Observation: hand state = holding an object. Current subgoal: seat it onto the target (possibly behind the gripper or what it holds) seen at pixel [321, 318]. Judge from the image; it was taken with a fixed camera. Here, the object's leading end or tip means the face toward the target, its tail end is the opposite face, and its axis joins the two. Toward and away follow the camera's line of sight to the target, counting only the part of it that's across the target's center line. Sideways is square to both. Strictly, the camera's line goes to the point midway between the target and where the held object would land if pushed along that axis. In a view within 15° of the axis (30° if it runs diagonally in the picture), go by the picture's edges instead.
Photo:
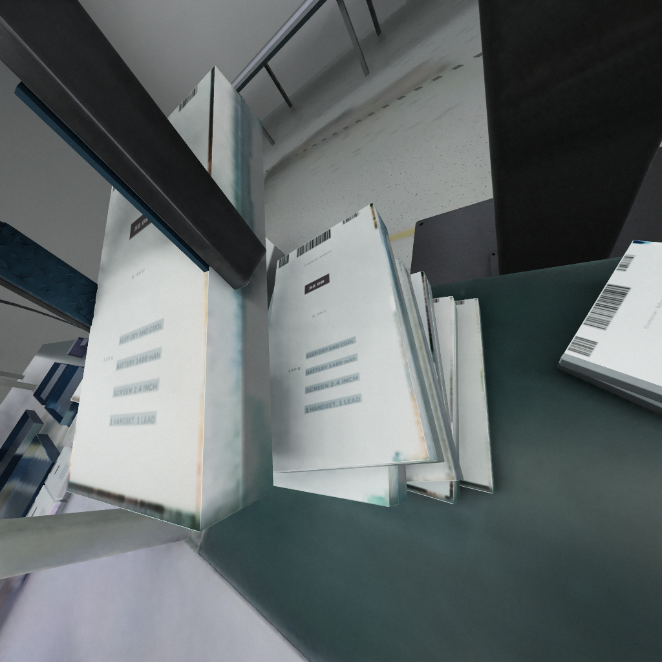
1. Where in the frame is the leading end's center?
[198, 299]
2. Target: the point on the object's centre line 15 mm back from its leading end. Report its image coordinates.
[164, 289]
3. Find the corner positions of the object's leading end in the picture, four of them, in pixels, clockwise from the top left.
[161, 204], [262, 121], [273, 491], [137, 471]
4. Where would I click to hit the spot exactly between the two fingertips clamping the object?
[170, 302]
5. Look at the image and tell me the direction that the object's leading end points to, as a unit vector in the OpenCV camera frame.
[0.50, 0.16, 0.85]
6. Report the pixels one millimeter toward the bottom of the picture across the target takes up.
1.7
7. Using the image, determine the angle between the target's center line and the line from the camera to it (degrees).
47
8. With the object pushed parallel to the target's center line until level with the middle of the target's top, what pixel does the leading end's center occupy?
[278, 343]
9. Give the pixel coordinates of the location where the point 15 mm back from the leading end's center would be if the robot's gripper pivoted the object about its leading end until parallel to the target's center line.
[165, 281]
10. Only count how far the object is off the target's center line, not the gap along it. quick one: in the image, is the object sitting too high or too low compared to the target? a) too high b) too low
b
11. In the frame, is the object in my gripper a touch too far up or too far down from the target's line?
down
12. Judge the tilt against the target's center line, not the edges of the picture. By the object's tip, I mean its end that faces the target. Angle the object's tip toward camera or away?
toward
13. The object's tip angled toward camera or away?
away
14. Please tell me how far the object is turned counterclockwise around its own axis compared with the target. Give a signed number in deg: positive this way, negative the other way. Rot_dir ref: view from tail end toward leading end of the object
-7
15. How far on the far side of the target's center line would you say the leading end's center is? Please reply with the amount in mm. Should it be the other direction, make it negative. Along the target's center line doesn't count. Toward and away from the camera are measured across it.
19.9
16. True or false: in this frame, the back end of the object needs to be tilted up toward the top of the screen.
True
